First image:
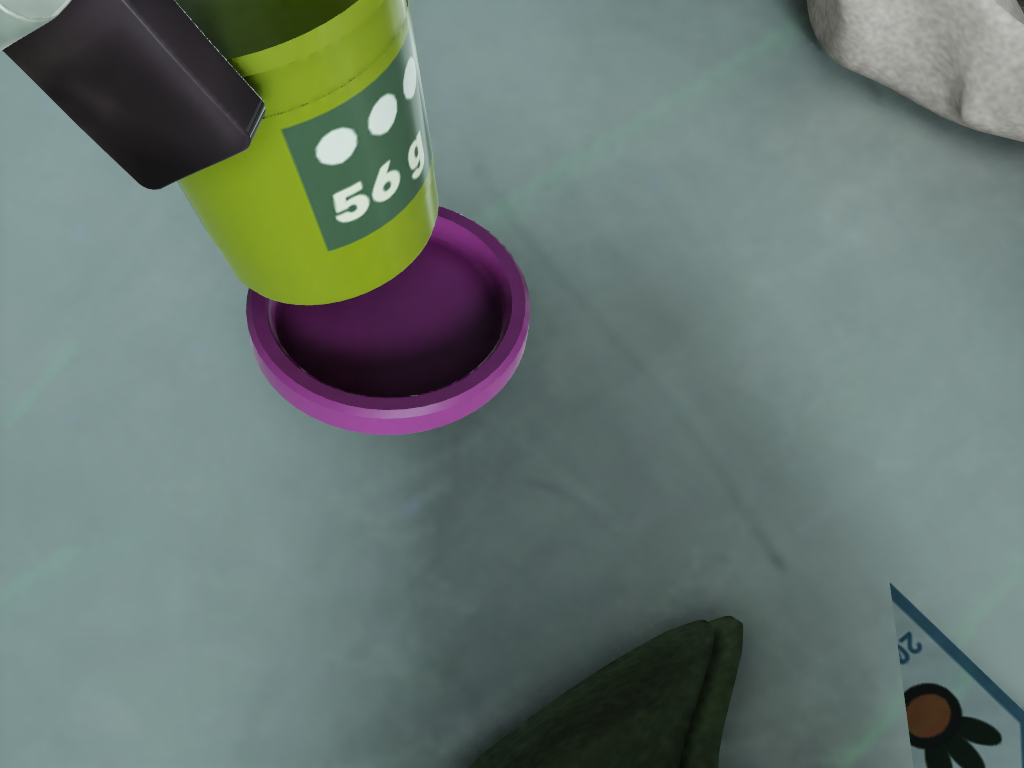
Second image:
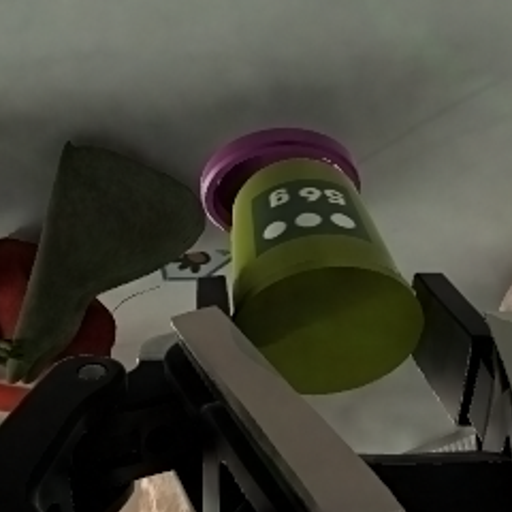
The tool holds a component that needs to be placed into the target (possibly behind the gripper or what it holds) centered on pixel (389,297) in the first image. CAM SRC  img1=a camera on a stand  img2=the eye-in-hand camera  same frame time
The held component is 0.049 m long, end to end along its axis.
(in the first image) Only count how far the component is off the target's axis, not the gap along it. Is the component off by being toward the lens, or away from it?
Away from the lens, 5.7 mm.
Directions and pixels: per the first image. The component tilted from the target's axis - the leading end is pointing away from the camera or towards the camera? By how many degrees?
Towards, 5°
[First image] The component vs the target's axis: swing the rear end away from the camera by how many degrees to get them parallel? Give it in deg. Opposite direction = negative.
-5
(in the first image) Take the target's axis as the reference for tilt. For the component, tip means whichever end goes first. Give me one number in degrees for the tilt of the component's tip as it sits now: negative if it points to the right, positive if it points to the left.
-13°
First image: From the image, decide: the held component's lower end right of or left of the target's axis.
Left
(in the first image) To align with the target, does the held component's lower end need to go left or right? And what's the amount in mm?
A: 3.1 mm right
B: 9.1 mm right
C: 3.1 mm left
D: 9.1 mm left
B
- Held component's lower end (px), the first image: (333, 227)
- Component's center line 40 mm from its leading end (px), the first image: (255, 26)
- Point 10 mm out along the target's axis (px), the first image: (389, 260)
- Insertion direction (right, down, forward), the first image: [-0.08, 0.57, 0.82]
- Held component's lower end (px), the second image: (295, 209)
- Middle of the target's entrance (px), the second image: (280, 198)
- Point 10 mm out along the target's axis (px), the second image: (283, 224)
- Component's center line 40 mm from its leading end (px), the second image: (313, 309)
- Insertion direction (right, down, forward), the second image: [-0.03, -0.86, 0.52]
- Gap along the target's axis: 12.4 mm
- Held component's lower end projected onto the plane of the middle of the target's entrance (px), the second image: (291, 176)
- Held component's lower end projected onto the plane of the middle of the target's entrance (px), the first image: (337, 274)
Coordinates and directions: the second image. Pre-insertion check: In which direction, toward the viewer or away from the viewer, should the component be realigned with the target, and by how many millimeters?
Away from the viewer, 10.0 mm
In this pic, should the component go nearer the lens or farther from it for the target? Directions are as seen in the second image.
Farther
